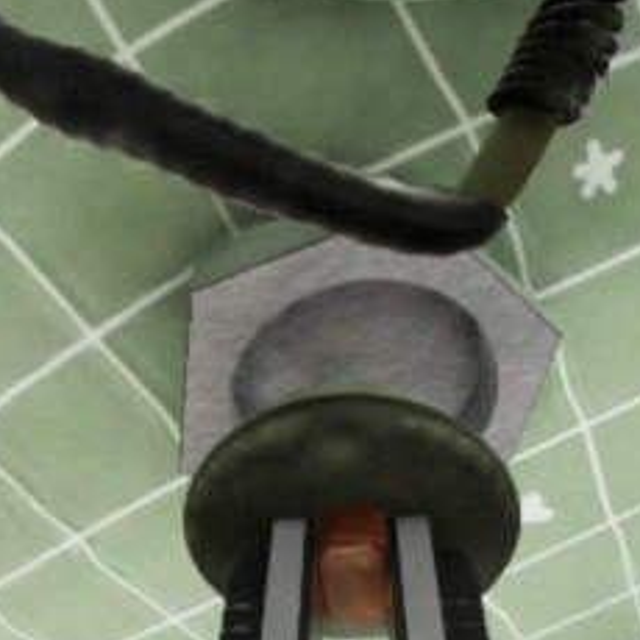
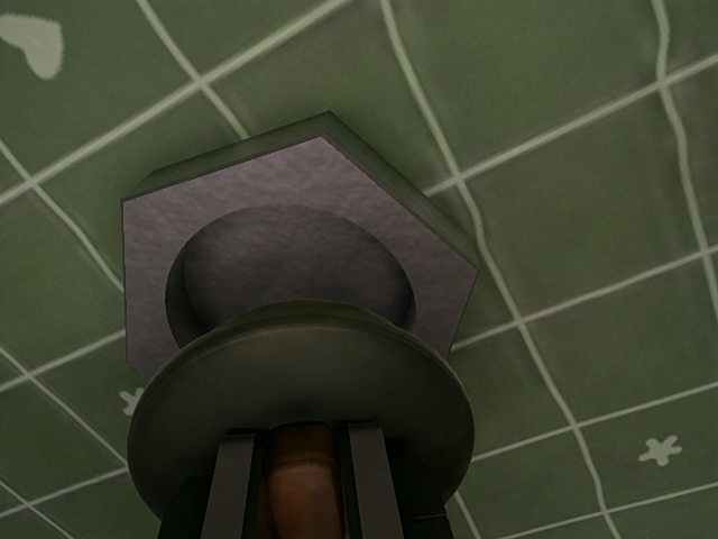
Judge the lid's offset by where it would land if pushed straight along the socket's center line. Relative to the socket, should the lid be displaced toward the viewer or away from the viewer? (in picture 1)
Away from the viewer
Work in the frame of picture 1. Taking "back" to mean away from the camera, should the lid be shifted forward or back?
back
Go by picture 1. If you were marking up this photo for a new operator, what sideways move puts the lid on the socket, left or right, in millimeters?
Right, 6.8 mm
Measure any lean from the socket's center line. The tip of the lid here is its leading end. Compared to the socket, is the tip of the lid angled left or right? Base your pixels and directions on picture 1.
Right.
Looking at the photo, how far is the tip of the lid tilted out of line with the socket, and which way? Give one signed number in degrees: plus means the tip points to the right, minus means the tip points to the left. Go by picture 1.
7.4°
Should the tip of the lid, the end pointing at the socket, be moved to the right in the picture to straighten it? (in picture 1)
No
